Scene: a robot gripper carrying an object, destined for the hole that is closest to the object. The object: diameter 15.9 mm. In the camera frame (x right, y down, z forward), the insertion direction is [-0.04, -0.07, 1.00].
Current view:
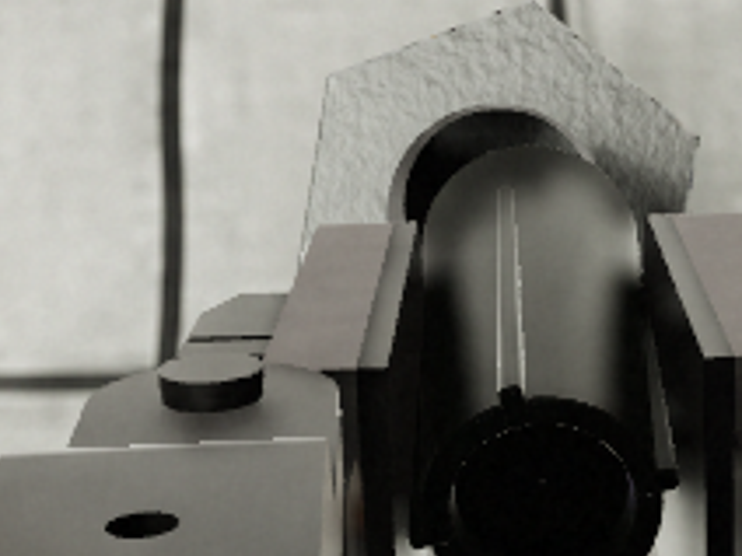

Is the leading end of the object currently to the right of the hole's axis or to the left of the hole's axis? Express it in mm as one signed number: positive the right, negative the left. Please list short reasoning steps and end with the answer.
Leading end at (529, 245), hole at (496, 213)
Gap along the axis ≈ 3.5 mm
Pushed straight in, it lands at (529, 243)
Its miss has a component of 32.6 px to the right
Scale that way ≈ 13.27 px/mm
Offset = 32.6 / 13.27 = 2.5 mm
Answer: 2.5

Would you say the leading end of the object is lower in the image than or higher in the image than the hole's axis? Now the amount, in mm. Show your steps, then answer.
Leading end at (529, 245), hole at (496, 213)
Gap along the axis ≈ 3.5 mm
Pushed straight in, it lands at (529, 243)
Its miss has a component of 29.8 px toward the bottom of the picture
Scale that way ≈ 13.24 px/mm
Offset = 29.8 / 13.24 = 2.3 mm
Answer: 2.3 mm lower

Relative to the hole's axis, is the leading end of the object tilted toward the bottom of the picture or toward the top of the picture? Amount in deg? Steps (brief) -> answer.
Leading end at (529, 245)
30 mm back along its center line: (538, 421)
If it were straight, that would be at (533, 269)
The difference has a component of 153.4 px toward the bottom of the picture
At about 16.49 px/mm, that's 153.4 / 16.49 = 9.3 mm
Its rear end leans asin(9.3 / 30) = 18° that way, so its leading end points toward the top of the picture
Answer: 18 degrees up

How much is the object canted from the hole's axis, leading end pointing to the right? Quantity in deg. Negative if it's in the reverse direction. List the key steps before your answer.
Leading end at (529, 245)
30 mm back along its center line: (538, 421)
If it were straight, that would be at (533, 269)
The difference has a component of 4.9 px to the right
At about 16.58 px/mm, that's 4.9 / 16.58 = 0.3 mm
Its rear end leans asin(0.3 / 30) = 1° that way, so its leading end points to the left
Answer: -1

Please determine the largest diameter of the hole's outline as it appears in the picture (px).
221

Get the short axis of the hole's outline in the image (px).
218

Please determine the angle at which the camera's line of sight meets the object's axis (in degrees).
21

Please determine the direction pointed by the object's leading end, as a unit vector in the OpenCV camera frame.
[-0.05, -0.37, 0.93]

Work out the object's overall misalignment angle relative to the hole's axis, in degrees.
18
